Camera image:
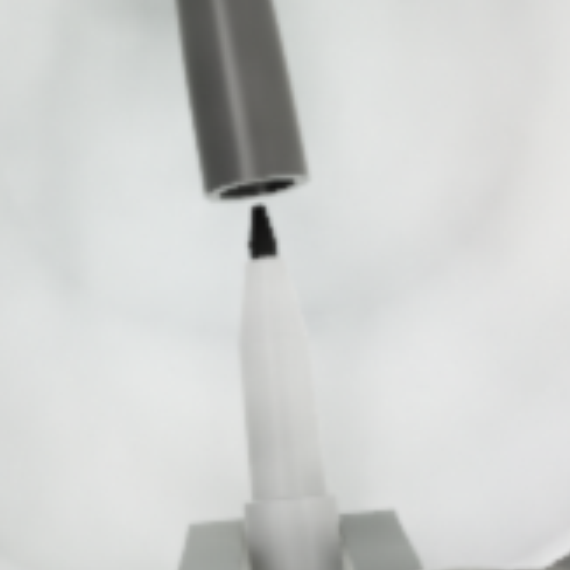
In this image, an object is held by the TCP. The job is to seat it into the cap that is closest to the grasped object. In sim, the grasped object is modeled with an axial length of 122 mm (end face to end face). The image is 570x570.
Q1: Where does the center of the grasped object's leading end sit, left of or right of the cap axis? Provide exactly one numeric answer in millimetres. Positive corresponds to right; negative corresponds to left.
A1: 0
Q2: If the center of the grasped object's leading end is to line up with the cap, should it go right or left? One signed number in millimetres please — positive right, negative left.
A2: 0
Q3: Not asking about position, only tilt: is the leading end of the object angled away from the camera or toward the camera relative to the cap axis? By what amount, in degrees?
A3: Away, 1.0°
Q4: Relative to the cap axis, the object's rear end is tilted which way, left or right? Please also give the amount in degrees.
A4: Left, 4.1°
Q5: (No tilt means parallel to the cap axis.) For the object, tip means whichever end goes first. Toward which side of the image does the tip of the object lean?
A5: Right
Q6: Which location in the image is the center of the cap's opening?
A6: [257, 188]
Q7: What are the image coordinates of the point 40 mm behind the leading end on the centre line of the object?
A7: [294, 543]
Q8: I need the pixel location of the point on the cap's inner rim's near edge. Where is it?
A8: [256, 181]
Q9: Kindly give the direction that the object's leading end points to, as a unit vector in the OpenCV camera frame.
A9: [-0.09, -0.98, 0.18]
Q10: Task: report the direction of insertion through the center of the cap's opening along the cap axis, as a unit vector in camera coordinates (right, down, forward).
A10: [-0.16, -0.97, 0.17]
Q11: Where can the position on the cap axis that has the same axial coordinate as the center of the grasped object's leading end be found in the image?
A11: [260, 202]
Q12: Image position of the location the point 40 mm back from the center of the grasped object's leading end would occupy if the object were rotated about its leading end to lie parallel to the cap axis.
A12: [319, 540]
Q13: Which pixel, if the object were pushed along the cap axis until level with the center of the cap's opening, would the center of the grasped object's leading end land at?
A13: [255, 189]
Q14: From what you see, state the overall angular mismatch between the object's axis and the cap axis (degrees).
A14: 4.2°
